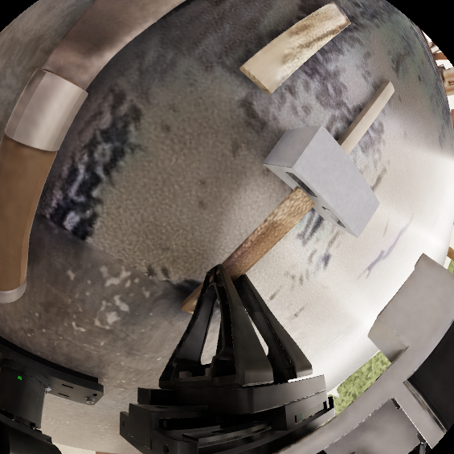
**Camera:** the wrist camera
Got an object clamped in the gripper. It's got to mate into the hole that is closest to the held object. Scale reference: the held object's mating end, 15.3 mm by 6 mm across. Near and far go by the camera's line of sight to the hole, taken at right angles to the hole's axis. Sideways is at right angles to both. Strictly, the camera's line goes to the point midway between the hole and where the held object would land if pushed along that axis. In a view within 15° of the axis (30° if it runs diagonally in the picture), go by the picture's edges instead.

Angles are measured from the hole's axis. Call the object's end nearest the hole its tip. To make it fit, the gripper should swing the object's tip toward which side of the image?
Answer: Left

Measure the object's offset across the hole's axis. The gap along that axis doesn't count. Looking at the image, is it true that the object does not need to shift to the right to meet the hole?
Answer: Yes

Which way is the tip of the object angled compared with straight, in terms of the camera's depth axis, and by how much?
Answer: Toward the camera, 9.4°

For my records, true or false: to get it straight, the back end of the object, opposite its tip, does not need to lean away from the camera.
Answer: True

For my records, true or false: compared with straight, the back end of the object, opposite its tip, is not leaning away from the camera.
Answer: False
